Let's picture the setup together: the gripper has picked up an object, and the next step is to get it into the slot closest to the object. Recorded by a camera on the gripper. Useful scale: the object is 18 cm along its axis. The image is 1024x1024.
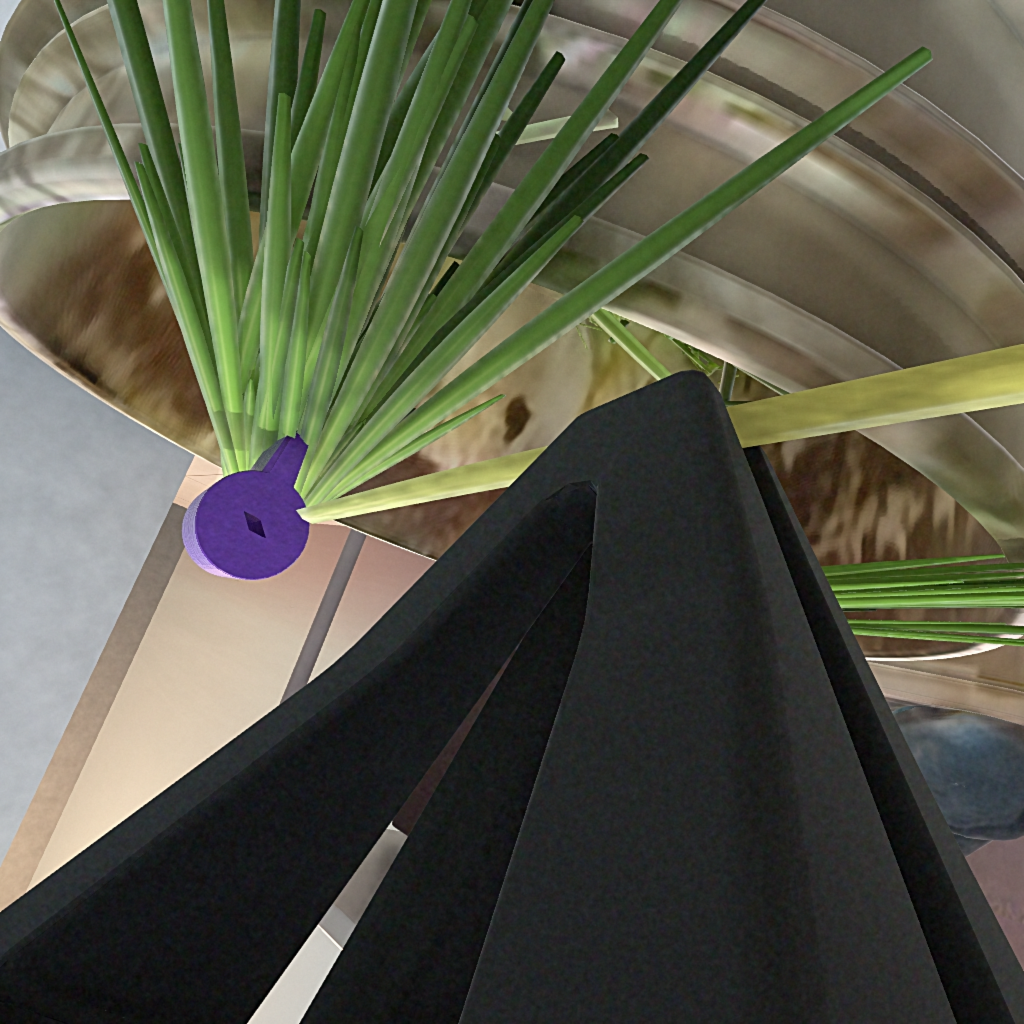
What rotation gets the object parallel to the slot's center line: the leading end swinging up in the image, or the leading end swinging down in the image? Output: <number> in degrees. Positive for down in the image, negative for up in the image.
-1
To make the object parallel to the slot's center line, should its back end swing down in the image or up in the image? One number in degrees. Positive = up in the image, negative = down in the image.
-1
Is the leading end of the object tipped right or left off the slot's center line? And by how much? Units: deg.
10° left
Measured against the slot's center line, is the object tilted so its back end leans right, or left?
Right
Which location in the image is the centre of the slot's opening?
(254, 524)
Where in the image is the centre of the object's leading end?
(302, 517)
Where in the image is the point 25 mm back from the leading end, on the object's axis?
(364, 505)
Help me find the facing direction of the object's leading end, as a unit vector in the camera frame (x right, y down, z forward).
[-0.63, 0.08, 0.77]
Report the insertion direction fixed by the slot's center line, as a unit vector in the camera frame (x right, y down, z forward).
[-0.48, 0.06, 0.87]
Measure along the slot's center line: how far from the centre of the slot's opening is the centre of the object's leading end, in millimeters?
Can't tell exactly from nearly end-on: about 22 to 41 mm. A side view would settle it.
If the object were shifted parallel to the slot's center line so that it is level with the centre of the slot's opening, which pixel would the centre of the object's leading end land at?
(269, 525)
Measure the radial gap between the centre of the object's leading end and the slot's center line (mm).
3
